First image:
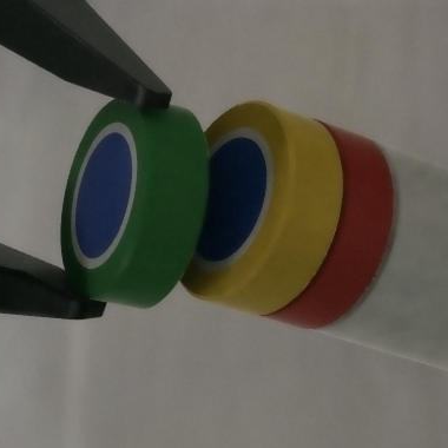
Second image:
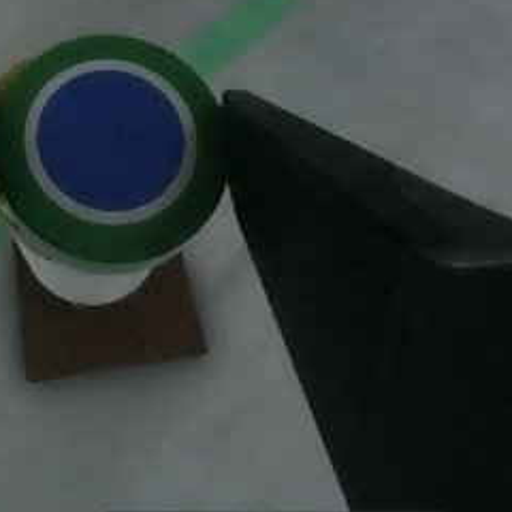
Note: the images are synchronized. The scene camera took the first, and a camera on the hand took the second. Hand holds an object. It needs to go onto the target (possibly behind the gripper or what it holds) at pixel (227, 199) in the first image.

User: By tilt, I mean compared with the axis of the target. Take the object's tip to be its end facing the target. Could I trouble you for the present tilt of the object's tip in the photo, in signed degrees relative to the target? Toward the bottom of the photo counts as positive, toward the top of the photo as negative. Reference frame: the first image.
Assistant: -5.0°

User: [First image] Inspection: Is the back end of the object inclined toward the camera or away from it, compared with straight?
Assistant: The back end is inclined 6.6° away from the camera.

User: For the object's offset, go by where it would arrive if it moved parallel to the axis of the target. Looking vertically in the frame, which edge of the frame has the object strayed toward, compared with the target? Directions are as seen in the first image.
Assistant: The bottom edge

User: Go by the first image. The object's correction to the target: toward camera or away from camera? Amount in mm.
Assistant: Toward camera, 12 mm.
